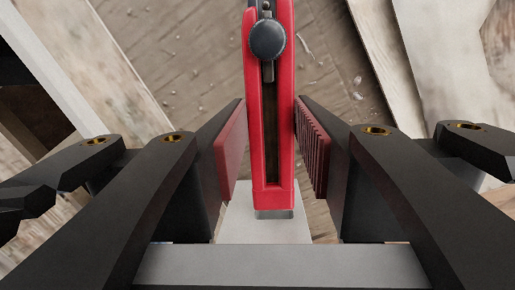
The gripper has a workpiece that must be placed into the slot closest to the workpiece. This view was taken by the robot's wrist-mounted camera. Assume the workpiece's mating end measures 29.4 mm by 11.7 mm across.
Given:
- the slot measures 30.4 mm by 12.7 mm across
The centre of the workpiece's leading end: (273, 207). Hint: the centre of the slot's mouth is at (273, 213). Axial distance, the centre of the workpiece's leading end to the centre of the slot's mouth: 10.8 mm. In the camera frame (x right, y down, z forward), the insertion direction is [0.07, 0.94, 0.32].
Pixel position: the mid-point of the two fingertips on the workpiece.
(270, 116)
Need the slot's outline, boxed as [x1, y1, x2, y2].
[253, 208, 294, 219]
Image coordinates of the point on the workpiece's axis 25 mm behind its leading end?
(272, 176)
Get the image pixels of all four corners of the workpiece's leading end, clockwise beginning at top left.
(254, 203), (292, 202), (294, 211), (253, 212)
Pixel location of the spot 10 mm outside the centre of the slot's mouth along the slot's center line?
(273, 202)
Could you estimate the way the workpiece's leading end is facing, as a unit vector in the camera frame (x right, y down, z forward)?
[0.06, 0.94, 0.34]
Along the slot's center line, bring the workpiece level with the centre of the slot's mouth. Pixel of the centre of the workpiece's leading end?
(274, 219)
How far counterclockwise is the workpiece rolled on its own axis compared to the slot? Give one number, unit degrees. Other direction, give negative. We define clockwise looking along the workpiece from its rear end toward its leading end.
1
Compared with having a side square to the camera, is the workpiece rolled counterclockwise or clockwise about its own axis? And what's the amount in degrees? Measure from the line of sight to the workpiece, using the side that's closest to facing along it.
0°
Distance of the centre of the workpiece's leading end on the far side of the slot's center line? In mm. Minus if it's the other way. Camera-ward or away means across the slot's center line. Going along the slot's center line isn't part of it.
-6.3
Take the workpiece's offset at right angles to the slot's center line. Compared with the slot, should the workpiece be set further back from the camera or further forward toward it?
Further back
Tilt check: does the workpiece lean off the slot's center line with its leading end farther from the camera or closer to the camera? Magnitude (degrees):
1° farther
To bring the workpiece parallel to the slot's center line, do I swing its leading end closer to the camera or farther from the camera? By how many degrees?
1° closer
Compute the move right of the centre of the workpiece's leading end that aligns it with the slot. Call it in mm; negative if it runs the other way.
-0.3
